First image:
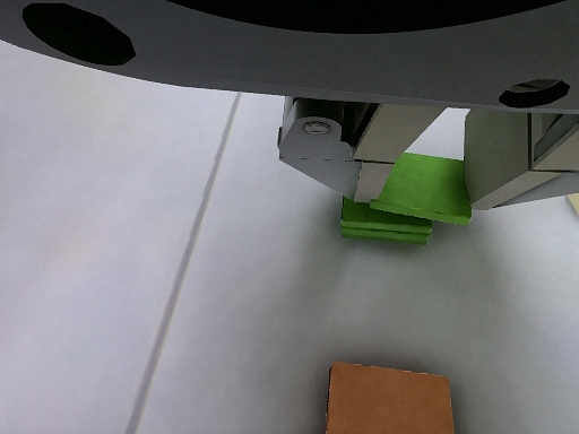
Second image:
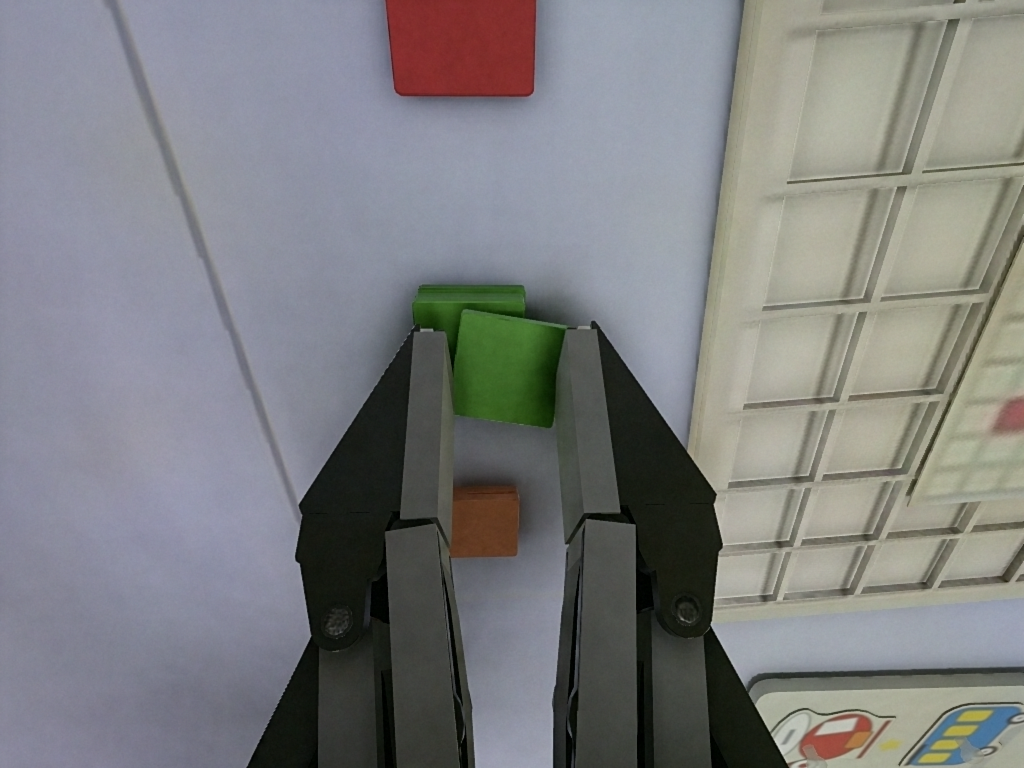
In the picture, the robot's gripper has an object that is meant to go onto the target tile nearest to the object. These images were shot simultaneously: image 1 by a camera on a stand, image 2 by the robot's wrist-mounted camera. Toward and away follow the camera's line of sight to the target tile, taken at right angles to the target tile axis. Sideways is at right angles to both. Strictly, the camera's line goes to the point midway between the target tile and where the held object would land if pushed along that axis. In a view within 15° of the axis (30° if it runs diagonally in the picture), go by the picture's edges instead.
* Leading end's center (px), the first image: [421, 187]
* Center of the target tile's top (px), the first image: [386, 191]
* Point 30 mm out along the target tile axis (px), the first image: [403, 106]
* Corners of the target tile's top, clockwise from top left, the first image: [345, 160], [426, 165], [433, 228], [340, 220]
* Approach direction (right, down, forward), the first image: [0.05, 0.64, 0.77]
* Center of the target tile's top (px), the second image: [469, 351]
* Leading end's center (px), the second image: [508, 369]
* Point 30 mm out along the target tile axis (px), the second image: [465, 426]
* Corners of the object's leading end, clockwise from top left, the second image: [462, 308], [574, 326], [550, 423], [447, 408]
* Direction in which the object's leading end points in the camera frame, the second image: [-0.04, -0.43, 0.90]
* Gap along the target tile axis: 4.7 mm
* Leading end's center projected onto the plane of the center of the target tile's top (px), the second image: [508, 359]
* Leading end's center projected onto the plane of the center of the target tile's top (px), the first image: [417, 198]
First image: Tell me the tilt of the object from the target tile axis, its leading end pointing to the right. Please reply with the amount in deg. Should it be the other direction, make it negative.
2
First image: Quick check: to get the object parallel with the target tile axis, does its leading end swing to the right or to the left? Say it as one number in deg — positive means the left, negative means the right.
2
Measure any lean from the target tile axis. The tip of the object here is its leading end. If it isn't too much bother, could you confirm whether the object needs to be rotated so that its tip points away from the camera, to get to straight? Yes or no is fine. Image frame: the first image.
Yes
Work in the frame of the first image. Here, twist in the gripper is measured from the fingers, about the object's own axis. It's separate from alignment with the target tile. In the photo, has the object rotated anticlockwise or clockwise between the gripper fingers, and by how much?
It has rotated 10° clockwise between the fingers.
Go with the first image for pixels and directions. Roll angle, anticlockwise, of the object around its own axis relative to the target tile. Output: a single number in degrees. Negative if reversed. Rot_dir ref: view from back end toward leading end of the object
-9
